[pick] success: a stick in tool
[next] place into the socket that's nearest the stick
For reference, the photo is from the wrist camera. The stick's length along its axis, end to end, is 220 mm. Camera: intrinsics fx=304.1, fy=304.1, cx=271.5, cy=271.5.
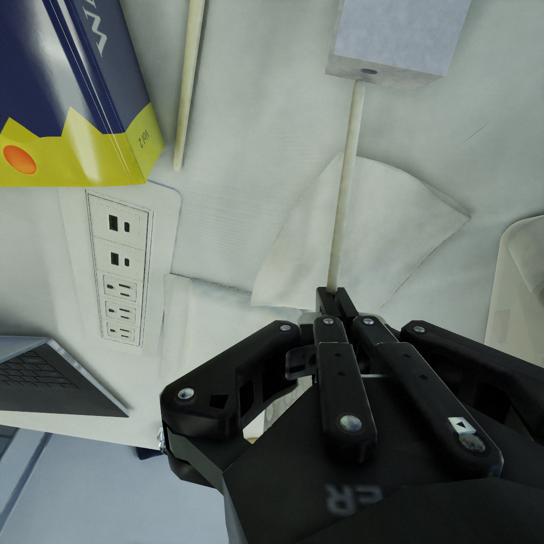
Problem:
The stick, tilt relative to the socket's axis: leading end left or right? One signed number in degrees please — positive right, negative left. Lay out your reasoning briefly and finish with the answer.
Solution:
Leading end at [360, 79]
50 mm back along its center line: [342, 211]
If it were straight, that would be at [326, 216]
The difference has a component of 14.9 px right
At about 2.34 px/mm, that's 14.9 / 2.34 = 6.4 mm
Its rear end leans asin(6.4 / 50) = 7° that way, so its leading end points left
So: -7

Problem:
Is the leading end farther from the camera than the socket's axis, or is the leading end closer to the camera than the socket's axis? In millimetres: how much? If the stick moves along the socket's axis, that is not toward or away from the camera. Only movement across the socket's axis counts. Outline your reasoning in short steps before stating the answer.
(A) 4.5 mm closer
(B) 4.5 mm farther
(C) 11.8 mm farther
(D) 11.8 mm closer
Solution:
Leading end at [360, 79], socket at [368, 71]
Gap along the axis ≈ 1.7 mm
Pushed straight in, it lands at [361, 74]
Its miss has a component of 3.7 px farther from the camera
Scale that way ≈ 0.82 px/mm
Offset = 3.7 / 0.82 = 4.5 mm
So: B

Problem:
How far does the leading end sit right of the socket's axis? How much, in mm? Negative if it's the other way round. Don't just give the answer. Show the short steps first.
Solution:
Leading end at [360, 79], socket at [368, 71]
Gap along the axis ≈ 1.7 mm
Pushed straight in, it lands at [361, 74]
Its miss has a component of 6.3 px left
Scale that way ≈ 2.92 px/mm
Offset = 6.3 / 2.92 = 2.2 mm
So: -2.2

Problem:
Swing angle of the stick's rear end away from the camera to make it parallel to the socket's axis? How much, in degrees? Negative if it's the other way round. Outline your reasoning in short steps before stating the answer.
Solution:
If it were straight, the stick would be seen about 78° from end-on
It's seen about 92° from end-on
Its rear end leans 92 - 78 = 14° farther from the camera, so its leading end points closer to the camera
So: -14
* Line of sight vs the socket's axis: 76°
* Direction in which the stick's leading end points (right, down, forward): [0.00, -0.83, -0.56]
